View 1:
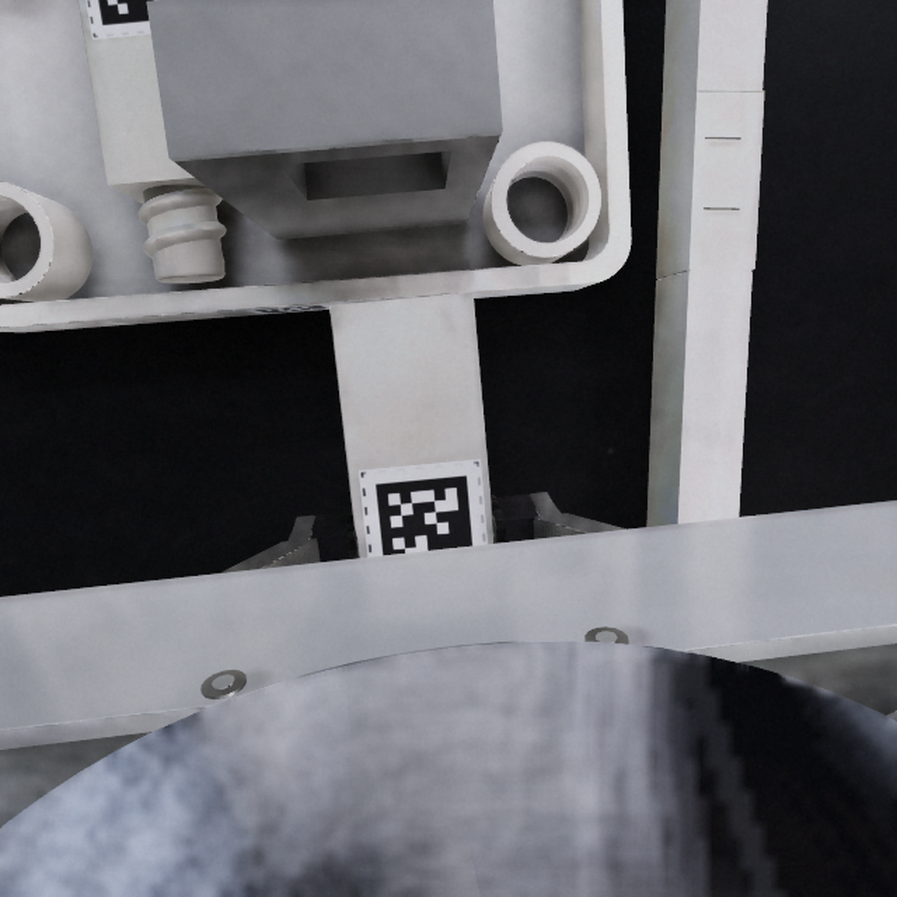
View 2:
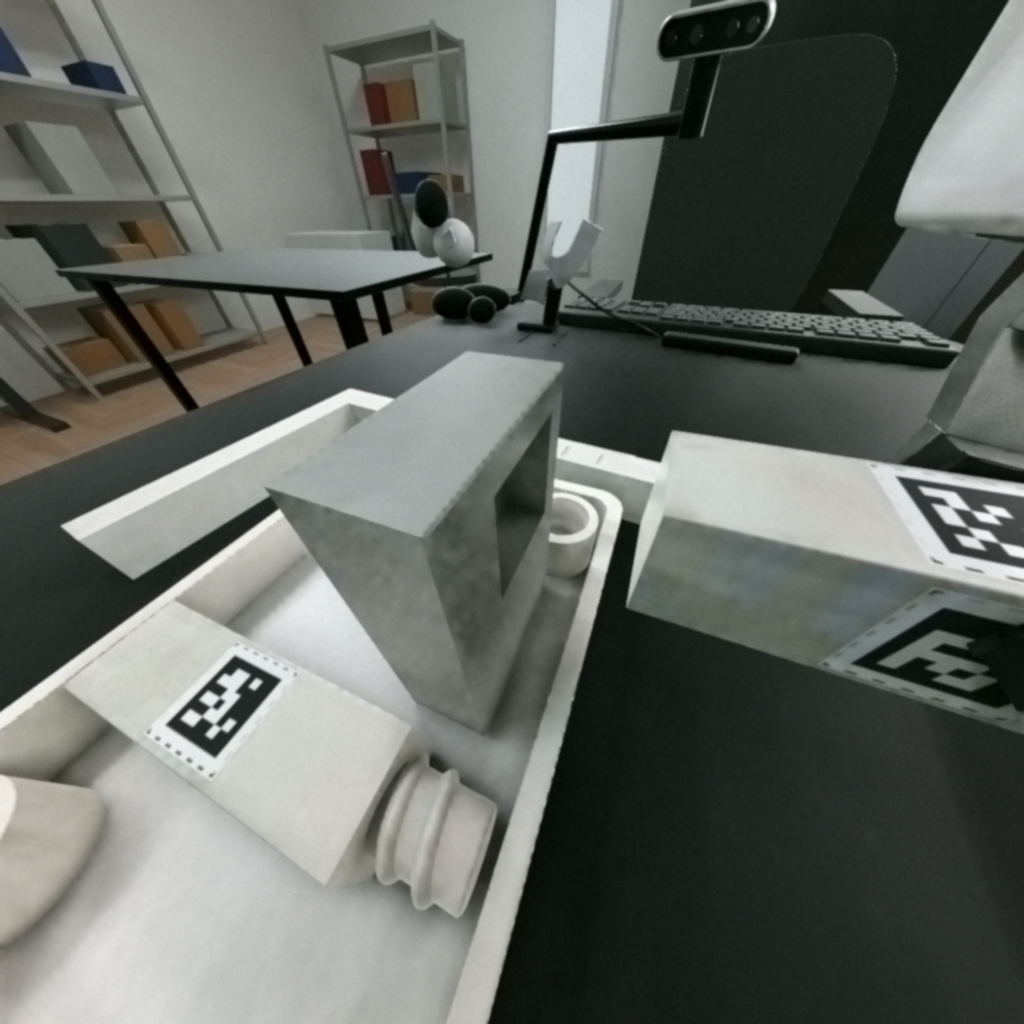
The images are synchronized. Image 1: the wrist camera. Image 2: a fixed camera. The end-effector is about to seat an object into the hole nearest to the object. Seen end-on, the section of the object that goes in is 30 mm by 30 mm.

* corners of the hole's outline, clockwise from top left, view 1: (280, 164), (451, 150), (444, 188), (307, 200)
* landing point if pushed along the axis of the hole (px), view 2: (532, 490)
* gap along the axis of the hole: 28 mm
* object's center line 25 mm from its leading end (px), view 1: (413, 413)
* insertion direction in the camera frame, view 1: [-0.09, -0.98, -0.15]
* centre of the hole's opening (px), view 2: (526, 506)
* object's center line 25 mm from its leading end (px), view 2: (776, 549)
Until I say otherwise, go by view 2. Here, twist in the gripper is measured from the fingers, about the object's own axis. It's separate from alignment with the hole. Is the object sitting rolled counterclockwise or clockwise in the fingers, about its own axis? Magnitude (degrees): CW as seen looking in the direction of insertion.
1° counterclockwise
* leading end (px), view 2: (649, 519)
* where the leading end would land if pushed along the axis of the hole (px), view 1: (390, 174)
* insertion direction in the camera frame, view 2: [-0.92, -0.25, 0.29]
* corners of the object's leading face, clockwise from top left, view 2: (672, 429), (663, 514), (625, 608), (640, 522)
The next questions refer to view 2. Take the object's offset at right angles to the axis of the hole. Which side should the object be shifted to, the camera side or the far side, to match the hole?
The camera side, 2 mm.
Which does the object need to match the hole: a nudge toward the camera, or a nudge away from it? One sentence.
It needs a nudge toward the camera.
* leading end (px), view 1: (403, 304)
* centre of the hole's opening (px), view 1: (371, 178)
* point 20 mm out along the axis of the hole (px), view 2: (607, 527)
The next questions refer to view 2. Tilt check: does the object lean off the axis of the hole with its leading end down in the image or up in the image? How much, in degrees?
1° down
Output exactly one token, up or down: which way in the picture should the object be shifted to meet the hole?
down
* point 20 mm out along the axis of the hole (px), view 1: (381, 269)
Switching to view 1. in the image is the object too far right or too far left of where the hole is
too far right
